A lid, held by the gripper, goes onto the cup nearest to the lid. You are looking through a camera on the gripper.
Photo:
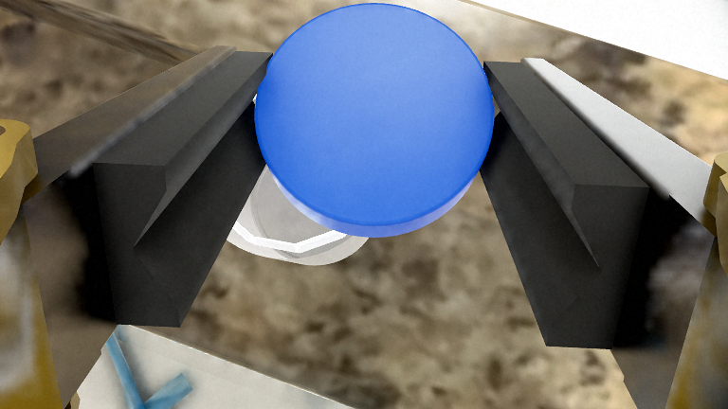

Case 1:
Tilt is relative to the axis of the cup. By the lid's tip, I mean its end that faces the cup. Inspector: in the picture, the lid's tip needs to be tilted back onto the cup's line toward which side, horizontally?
Right

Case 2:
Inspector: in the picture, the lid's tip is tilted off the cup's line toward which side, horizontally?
Left

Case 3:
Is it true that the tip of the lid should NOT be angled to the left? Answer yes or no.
yes

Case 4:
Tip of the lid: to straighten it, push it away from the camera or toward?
Away

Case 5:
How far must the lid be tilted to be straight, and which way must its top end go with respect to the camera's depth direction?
4 degrees, top end toward the camera

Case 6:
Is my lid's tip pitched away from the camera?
No.

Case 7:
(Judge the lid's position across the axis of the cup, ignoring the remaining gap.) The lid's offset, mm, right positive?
18.6 mm

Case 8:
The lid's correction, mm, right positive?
-18.6 mm
